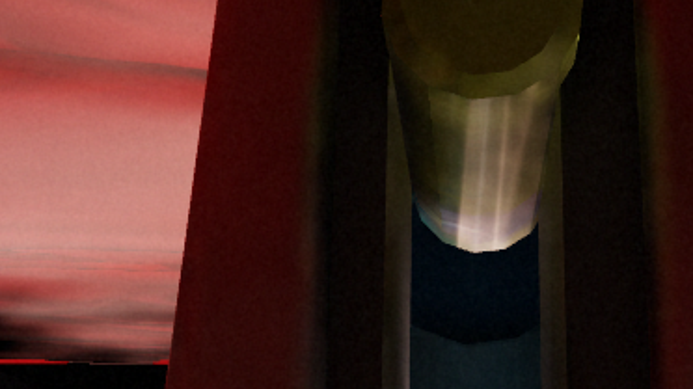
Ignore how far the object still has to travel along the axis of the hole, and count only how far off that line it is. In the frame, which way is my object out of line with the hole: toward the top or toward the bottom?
top

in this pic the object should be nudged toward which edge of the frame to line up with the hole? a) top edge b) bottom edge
b
